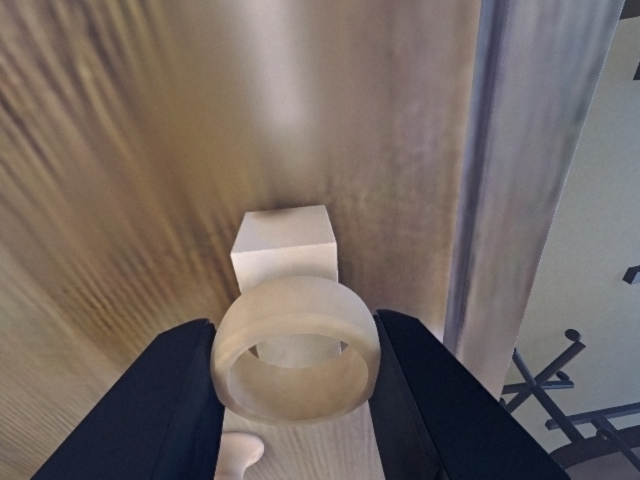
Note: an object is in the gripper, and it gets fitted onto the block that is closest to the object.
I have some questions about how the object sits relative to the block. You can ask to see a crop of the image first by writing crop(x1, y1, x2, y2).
crop(110, 100, 490, 480)
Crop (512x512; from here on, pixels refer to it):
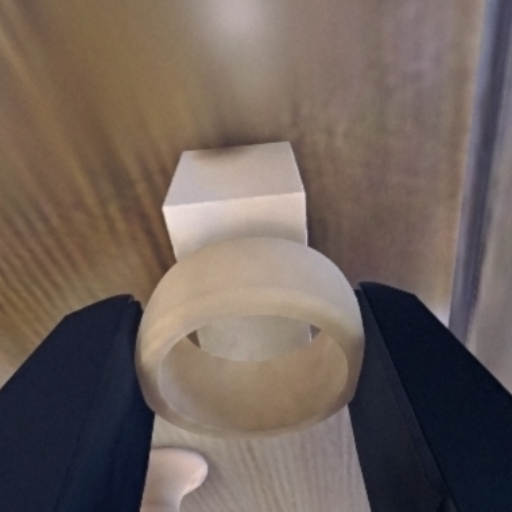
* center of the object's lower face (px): [254, 311]
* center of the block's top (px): [250, 303]
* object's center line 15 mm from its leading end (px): [255, 379]
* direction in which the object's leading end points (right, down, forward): [-0.08, -0.49, 0.87]
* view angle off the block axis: 47°
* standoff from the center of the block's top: 9.8 mm
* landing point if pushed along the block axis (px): [253, 278]
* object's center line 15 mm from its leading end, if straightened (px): [256, 379]
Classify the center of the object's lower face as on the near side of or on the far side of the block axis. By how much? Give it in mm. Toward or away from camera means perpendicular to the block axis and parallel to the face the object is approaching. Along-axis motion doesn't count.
near side, 8.0 mm
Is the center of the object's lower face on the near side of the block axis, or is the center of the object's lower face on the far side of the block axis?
near side
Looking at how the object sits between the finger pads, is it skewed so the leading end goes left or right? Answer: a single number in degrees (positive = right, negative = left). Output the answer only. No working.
1
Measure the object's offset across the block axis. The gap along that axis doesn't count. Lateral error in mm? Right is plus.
0.8 mm
